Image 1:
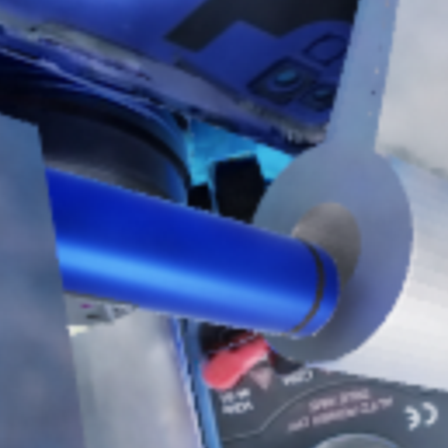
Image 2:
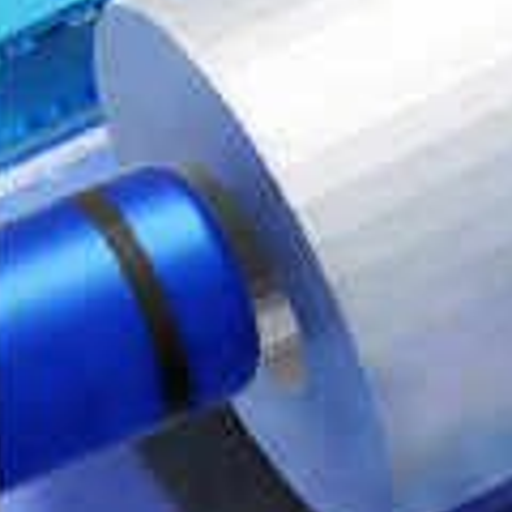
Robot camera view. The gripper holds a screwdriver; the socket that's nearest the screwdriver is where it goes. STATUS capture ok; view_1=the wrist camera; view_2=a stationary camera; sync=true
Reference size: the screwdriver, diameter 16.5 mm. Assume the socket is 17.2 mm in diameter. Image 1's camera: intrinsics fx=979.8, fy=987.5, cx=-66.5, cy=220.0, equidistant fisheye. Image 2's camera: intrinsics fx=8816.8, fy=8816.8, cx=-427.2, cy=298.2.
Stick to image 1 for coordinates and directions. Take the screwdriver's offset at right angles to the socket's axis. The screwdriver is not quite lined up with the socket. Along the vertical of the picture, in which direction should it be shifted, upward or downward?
Upward
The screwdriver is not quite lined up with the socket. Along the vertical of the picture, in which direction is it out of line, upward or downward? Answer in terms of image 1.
Downward
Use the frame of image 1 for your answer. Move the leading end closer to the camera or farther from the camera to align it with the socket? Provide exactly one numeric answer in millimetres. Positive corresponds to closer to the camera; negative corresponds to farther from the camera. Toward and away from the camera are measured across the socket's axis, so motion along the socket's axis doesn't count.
-1.8
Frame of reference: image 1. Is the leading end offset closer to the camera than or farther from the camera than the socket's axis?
closer
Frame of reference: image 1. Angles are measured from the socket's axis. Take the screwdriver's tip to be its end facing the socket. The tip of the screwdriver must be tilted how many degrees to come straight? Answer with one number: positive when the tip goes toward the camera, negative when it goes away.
+4°
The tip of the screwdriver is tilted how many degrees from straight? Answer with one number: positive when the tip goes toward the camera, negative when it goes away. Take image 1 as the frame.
-4°
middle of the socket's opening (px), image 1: (322, 250)
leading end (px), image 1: (307, 291)
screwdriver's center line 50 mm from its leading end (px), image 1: (87, 239)
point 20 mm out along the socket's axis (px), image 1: (244, 227)
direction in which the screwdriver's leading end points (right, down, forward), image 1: [0.85, 0.19, 0.49]
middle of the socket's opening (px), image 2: (240, 274)
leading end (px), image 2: (215, 268)
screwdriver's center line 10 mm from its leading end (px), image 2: (77, 326)
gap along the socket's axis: 3.2 mm
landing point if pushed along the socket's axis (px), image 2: (258, 246)
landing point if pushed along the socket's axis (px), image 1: (318, 294)
